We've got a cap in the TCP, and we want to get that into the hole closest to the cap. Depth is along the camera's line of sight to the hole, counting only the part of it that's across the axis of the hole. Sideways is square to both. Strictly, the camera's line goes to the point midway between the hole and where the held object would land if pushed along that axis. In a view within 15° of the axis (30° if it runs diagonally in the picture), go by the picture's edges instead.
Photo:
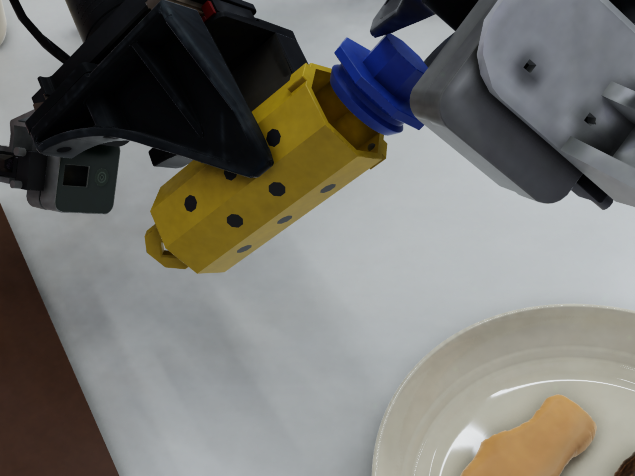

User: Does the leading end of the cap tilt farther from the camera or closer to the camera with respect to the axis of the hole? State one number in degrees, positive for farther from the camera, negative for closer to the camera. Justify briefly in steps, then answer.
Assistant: Leading end at (361, 105)
20 mm back along its center line: (394, 70)
If it were straight, that would be at (398, 77)
The difference has a component of 1.9 px farther from the camera
At about 0.82 px/mm, that's 1.9 / 0.82 = 2.3 mm
Its rear end leans asin(2.3 / 20) = 7° that way, so its leading end points closer to the camera
Answer: -7
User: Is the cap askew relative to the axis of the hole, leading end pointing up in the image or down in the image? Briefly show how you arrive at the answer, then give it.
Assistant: Leading end at (361, 105)
20 mm back along its center line: (394, 70)
If it were straight, that would be at (398, 77)
The difference has a component of 8.0 px up in the image
At about 2.49 px/mm, that's 8.0 / 2.49 = 3.2 mm
Its rear end leans asin(3.2 / 20) = 9° that way, so its leading end points down in the image
Answer: Down
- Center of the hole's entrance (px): (347, 111)
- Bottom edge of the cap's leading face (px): (392, 136)
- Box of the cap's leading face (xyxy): [328, 75, 393, 137]
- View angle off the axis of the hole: 67 deg
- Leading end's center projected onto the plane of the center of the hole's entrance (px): (350, 114)
